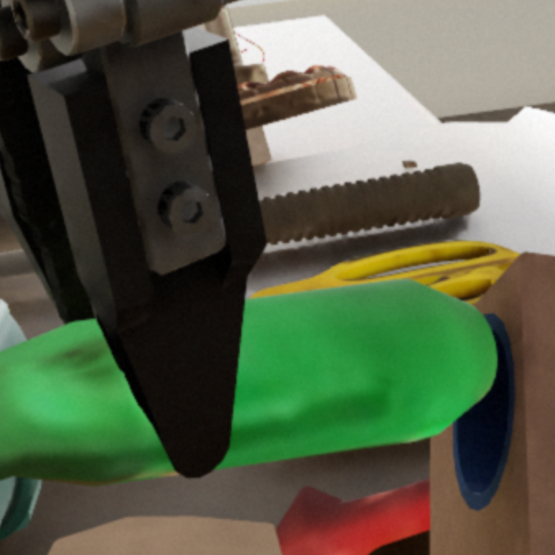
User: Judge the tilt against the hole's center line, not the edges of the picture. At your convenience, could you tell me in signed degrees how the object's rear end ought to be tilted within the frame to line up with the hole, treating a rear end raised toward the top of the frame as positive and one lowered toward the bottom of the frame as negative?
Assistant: +13°
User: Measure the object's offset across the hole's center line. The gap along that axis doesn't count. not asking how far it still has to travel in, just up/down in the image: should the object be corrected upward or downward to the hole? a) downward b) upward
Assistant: a
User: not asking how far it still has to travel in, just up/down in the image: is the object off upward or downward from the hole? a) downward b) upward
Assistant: b
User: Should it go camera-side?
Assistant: No.
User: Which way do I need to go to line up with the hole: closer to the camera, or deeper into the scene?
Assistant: Deeper into the scene.
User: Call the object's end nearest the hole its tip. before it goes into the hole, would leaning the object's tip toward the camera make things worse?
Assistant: no
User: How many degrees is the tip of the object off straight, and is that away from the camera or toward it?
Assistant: 22°, away from the camera
